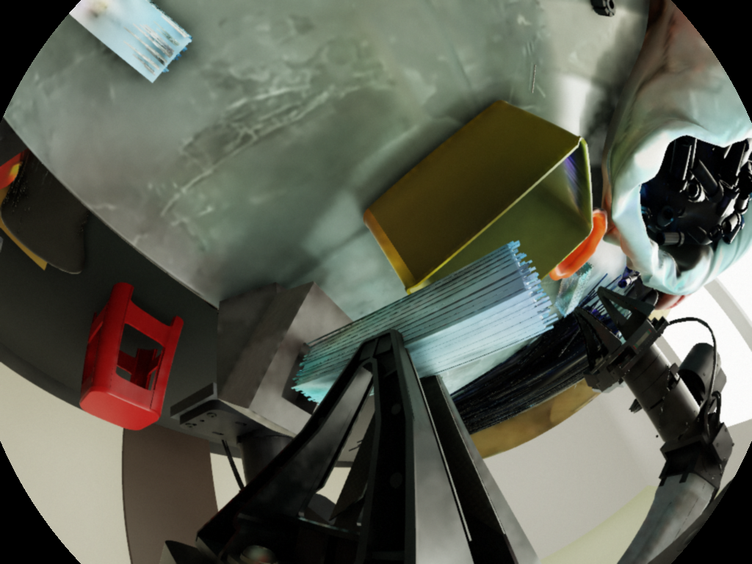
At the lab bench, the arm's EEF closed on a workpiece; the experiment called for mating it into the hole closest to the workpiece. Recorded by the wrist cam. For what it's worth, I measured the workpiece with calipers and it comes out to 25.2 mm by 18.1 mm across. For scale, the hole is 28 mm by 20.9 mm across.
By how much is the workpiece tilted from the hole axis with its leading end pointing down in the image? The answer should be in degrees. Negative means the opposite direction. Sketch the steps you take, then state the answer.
Leading end at (312, 375)
50 mm back along its center line: (402, 339)
If it were straight, that would be at (408, 374)
The difference has a component of 35.5 px up in the image
At about 2.93 px/mm, that's 35.5 / 2.93 = 12.1 mm
Its back end leans asin(12.1 / 50) = 14° that way, so its leading end points down in the image
=> +14
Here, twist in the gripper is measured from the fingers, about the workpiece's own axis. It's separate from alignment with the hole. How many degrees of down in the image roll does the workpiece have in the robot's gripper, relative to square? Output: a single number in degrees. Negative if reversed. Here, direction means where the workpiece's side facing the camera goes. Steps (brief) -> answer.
Across its leading end, its midline runs from (297, 363) to (326, 385)
Square in the fingers, that would run from (296, 365) to (326, 384)
So it's rolled about 6° up in the image
=> -6
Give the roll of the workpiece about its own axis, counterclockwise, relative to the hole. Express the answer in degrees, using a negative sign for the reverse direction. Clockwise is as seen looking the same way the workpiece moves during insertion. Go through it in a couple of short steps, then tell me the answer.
Across its leading end, its midline runs from (297, 363) to (326, 385)
Matched to the hole, that would run from (296, 365) to (326, 384)
So it's rolled about 5° clockwise
=> -5
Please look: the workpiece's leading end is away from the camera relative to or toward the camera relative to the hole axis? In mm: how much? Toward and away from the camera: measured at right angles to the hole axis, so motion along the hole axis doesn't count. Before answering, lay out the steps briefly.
Leading end at (312, 375), hole at (307, 379)
Gap along the axis ≈ 4.1 mm
Pushed straight in, it lands at (306, 374)
Its miss has a component of 1.4 px toward the camera
Scale that way ≈ 1.7 px/mm
Offset = 1.4 / 1.7 = 0.8 mm
=> Toward, 0.8 mm
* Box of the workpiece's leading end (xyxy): [289, 343, 329, 407]
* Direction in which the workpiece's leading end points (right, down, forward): [-0.75, 0.44, 0.49]
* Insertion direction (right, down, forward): [-0.79, 0.21, 0.58]
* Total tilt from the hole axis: 14°
